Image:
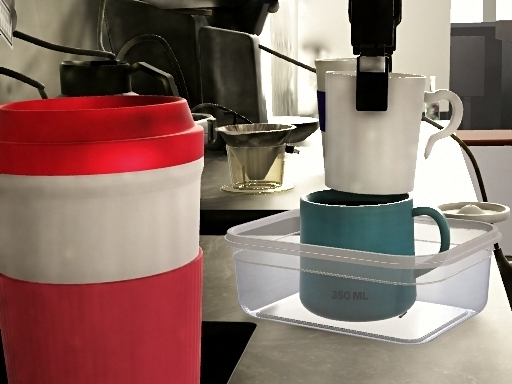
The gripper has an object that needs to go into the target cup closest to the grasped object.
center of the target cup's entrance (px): [356, 196]
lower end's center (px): [368, 187]
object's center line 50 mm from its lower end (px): [373, 119]
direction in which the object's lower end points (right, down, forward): [-0.04, 0.98, 0.17]
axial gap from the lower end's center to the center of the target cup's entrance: 4.3 mm
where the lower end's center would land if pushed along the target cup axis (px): [369, 192]
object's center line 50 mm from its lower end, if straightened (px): [368, 119]

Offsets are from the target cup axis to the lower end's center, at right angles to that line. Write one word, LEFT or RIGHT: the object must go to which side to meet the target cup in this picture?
LEFT

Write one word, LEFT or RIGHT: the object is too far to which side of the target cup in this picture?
RIGHT

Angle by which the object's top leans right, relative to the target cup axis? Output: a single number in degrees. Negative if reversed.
+4

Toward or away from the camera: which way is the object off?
Away from the camera

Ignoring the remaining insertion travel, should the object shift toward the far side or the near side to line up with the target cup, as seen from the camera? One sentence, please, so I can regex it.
It should shift toward the near side.
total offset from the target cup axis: 16.9 mm
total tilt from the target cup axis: 4°
